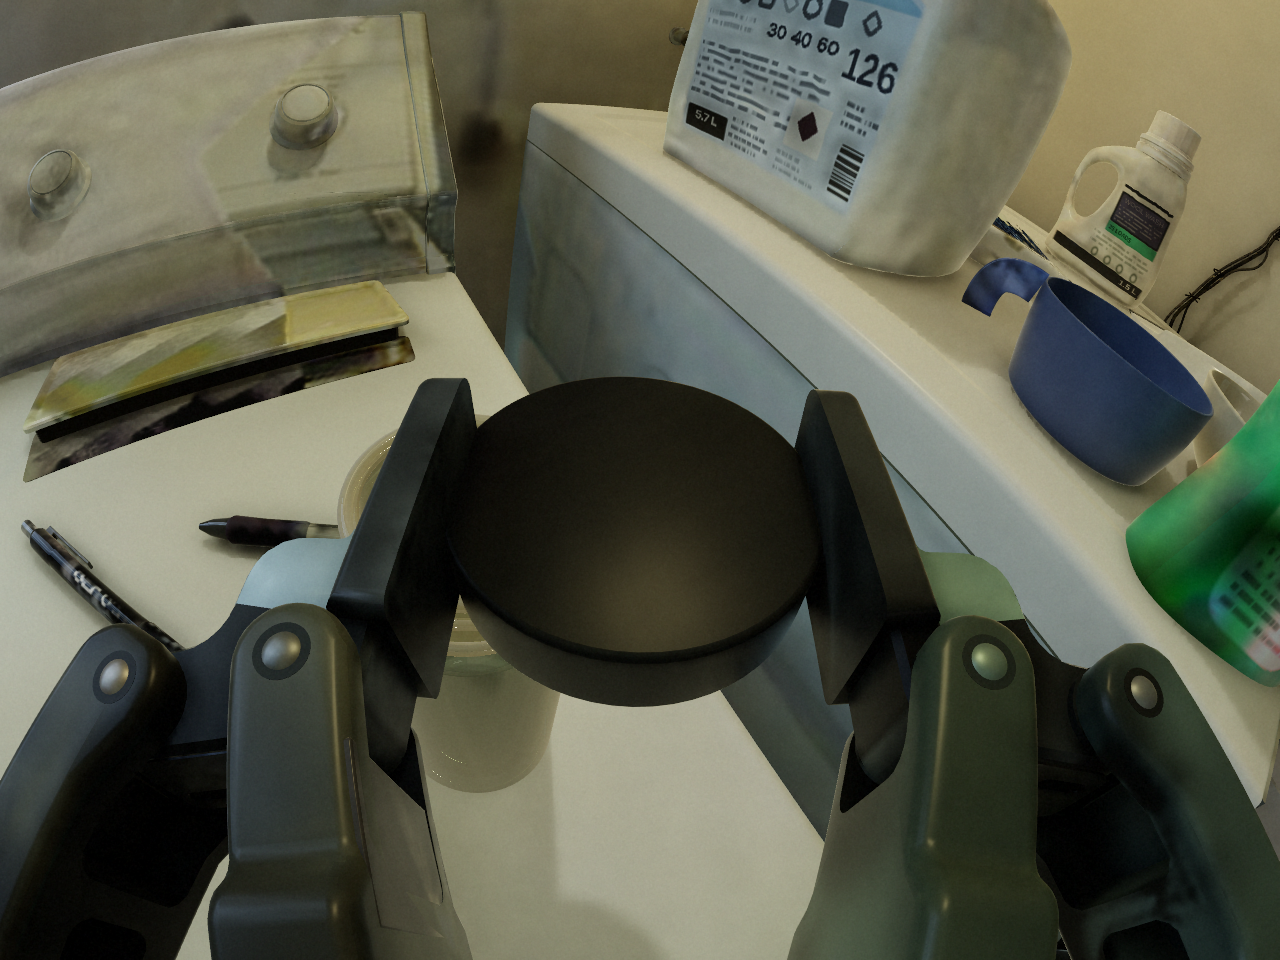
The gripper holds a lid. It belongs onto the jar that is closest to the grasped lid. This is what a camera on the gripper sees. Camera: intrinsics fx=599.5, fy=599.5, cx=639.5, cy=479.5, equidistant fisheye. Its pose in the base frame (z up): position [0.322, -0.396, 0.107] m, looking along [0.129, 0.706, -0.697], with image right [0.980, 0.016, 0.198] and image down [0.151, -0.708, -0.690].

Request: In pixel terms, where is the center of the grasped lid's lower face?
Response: (630, 548)

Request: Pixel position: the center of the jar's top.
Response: (464, 494)

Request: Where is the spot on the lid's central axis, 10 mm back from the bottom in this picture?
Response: (633, 502)

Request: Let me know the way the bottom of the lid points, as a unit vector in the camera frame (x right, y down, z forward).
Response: [-0.06, 0.70, 0.71]

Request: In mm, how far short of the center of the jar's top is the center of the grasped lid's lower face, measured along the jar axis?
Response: 7.0 mm

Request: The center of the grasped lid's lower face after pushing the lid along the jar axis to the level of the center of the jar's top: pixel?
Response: (621, 575)

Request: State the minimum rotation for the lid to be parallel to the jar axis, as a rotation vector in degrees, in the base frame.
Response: [0, 8, 0]

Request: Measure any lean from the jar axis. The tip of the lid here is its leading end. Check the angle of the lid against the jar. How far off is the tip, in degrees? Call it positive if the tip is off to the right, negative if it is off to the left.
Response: +7.9°

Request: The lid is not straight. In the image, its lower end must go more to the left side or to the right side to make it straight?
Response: left

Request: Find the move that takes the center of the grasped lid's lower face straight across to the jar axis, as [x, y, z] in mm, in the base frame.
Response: [-27.2, 11.8, 0.0]

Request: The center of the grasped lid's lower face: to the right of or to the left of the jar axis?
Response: Right

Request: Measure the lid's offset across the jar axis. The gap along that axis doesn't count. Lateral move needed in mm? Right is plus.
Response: -26.8 mm

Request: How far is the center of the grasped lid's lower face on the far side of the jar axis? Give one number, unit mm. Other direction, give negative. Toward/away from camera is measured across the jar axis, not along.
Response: -12.8

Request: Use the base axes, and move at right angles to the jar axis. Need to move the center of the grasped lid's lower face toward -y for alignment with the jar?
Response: No

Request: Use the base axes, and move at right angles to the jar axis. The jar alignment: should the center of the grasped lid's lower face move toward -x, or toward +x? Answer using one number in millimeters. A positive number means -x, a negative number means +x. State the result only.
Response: 27.2

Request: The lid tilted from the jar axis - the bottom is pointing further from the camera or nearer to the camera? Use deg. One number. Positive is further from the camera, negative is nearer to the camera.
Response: -0.3
